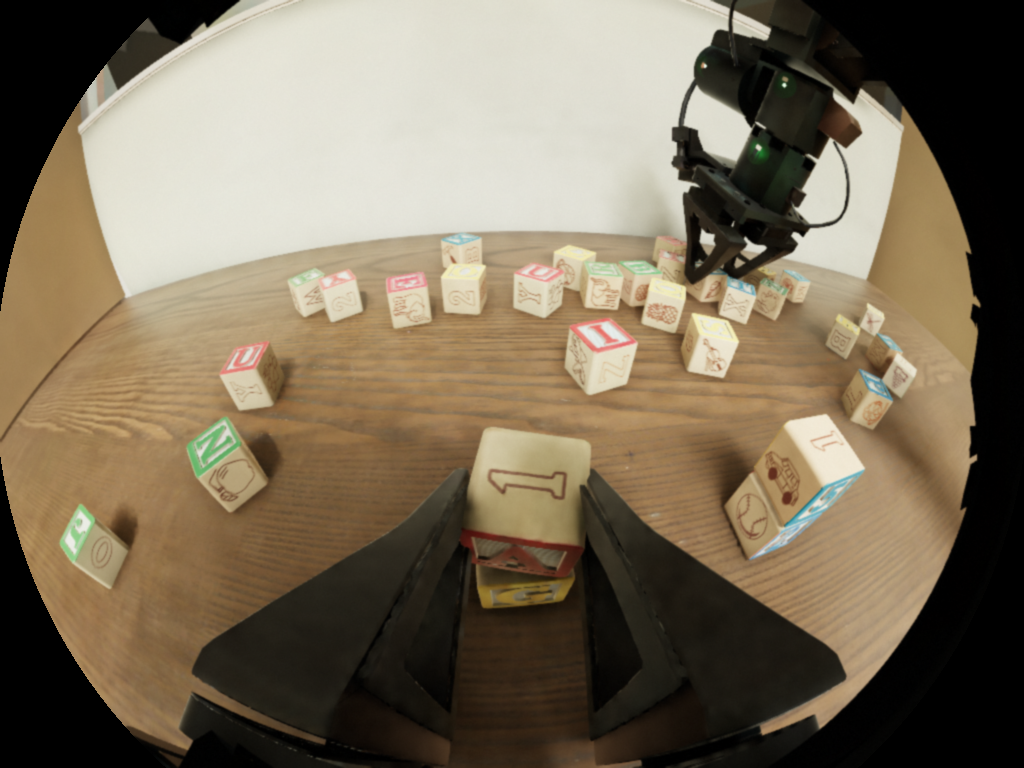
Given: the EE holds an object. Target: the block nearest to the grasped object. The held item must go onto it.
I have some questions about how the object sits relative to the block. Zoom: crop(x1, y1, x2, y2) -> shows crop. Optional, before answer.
crop(430, 440, 640, 650)
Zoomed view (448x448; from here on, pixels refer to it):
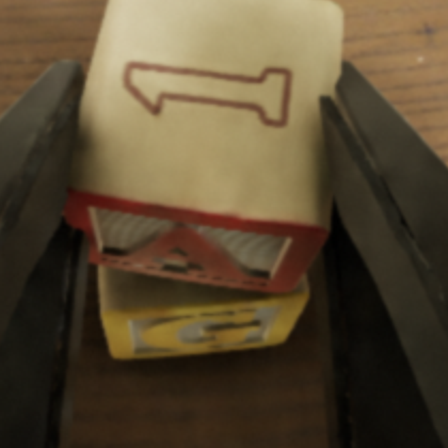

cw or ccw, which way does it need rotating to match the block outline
ccw

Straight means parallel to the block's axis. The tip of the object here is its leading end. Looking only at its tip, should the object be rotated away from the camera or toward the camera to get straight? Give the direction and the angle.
Toward the camera, 4.8°

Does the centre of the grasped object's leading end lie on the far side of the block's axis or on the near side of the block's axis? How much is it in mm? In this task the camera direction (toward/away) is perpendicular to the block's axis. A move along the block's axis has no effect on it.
2.7 mm to the far side

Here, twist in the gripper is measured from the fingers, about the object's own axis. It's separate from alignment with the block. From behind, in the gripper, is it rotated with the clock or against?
with

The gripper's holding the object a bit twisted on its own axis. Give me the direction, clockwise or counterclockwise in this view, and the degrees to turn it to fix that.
Counterclockwise, 8.7°

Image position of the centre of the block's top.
[196, 211]

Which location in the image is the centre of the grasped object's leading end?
[201, 184]

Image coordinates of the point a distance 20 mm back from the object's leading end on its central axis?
[208, 126]

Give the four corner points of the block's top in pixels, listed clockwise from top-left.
[94, 131], [274, 117], [310, 294], [103, 314]

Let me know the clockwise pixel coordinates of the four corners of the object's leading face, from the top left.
[125, 83], [306, 109], [287, 295], [82, 262]

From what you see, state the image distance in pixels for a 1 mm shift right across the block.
6.7

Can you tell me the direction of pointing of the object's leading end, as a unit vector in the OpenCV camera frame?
[-0.02, 0.70, 0.71]

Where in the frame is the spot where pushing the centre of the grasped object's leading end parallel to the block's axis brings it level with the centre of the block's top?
[200, 196]

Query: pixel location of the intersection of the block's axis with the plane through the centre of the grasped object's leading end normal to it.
[197, 200]
